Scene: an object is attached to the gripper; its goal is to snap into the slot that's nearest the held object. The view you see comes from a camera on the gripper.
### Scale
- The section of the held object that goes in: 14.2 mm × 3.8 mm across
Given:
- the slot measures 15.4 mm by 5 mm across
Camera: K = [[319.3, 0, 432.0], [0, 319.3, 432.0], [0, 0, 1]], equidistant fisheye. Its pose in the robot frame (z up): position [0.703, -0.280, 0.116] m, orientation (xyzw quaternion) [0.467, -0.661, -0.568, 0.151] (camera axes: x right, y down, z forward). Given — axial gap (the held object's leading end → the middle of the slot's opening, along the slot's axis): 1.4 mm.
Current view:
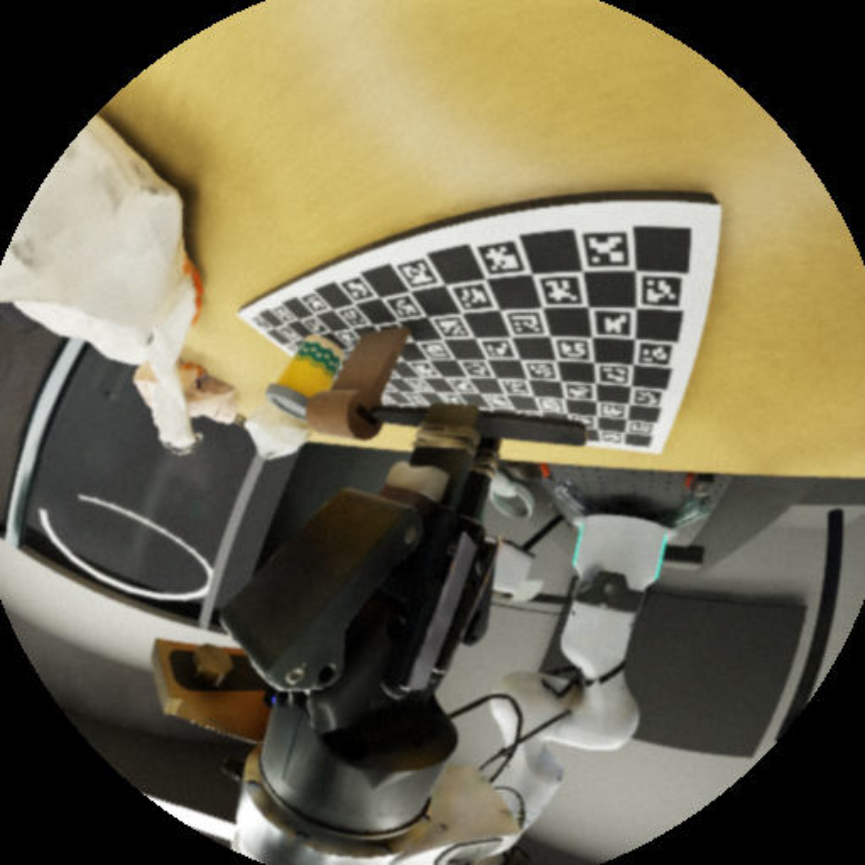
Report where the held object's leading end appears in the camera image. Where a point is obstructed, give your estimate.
(375, 414)
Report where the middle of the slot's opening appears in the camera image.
(366, 415)
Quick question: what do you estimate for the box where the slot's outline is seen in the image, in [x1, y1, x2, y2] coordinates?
[354, 403, 378, 426]
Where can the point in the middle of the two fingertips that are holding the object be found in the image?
(467, 421)
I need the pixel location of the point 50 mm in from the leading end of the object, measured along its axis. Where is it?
(456, 421)
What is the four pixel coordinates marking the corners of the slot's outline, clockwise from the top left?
(358, 403), (378, 418), (374, 426), (354, 411)
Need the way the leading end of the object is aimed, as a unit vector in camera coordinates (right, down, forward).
[-0.79, -0.10, 0.61]
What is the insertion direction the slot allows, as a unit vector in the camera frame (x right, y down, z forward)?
[-0.79, -0.08, 0.61]
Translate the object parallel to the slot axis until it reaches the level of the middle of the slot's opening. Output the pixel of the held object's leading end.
(373, 414)
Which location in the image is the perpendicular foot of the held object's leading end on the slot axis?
(368, 415)
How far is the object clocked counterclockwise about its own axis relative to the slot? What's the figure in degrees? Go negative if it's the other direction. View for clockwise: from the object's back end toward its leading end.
-4
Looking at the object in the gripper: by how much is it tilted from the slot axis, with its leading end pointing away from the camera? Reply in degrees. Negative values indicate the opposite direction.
0
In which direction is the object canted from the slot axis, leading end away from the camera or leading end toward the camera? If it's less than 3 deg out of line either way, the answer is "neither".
neither
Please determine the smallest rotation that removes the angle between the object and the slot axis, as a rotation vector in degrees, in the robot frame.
[1, 0, 1]
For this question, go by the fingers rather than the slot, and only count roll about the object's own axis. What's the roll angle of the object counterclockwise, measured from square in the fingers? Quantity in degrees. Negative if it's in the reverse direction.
-5
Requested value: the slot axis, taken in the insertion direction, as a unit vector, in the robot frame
[0.00, 1.00, 0.00]
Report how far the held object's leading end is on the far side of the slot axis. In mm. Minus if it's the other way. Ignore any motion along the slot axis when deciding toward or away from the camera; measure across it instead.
5
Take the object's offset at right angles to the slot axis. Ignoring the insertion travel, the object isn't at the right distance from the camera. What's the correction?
Bring it closer to the camera.
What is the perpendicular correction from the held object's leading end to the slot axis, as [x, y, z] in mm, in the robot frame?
[4.0, 0.0, 2.8]
